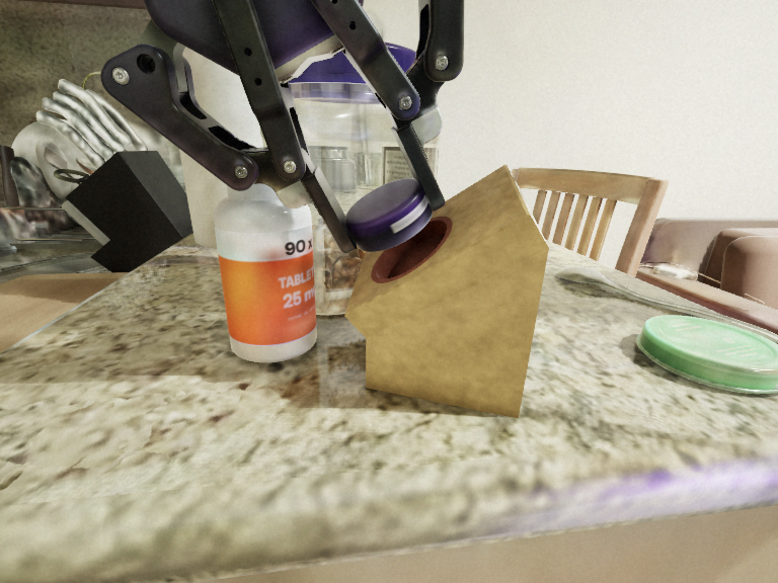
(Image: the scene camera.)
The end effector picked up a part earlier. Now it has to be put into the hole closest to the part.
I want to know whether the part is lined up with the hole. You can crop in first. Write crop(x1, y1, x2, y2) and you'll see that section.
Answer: crop(300, 150, 470, 320)
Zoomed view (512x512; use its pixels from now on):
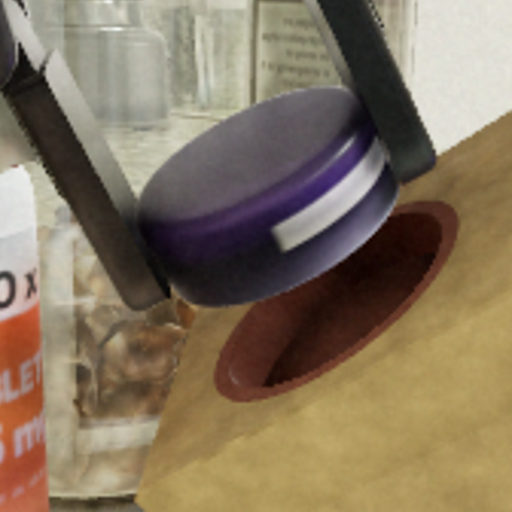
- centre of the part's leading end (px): (284, 231)
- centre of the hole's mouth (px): (330, 297)
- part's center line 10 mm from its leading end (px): (257, 178)
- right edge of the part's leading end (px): (393, 169)
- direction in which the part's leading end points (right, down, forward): [0.43, 0.73, 0.53]
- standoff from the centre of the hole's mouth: 12.9 mm
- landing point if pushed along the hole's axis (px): (330, 291)
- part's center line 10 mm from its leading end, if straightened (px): (247, 182)

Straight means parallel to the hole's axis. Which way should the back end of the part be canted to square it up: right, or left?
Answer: It should be canted left.

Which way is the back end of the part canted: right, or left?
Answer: It's canted right.

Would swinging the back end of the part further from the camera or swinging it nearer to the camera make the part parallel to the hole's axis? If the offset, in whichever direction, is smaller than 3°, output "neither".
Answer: further

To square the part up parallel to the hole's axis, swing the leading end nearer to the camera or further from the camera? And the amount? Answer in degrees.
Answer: 7° nearer

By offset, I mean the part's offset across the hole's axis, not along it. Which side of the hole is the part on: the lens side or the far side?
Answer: the far side
